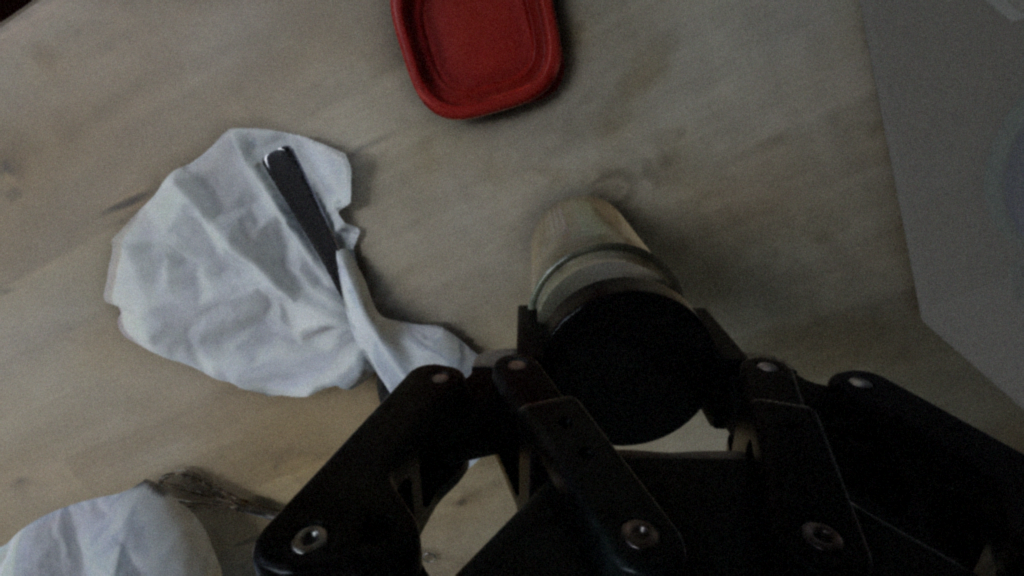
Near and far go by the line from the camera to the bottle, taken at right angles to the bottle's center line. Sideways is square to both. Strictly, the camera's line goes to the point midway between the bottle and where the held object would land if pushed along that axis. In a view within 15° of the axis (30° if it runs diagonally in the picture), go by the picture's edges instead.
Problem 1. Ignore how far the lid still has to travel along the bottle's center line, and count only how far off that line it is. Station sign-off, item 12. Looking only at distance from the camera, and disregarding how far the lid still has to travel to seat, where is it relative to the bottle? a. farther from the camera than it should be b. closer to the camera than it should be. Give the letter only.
a

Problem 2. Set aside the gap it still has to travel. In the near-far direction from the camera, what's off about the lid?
It's too far from the camera.

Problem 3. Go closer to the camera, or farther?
Closer.
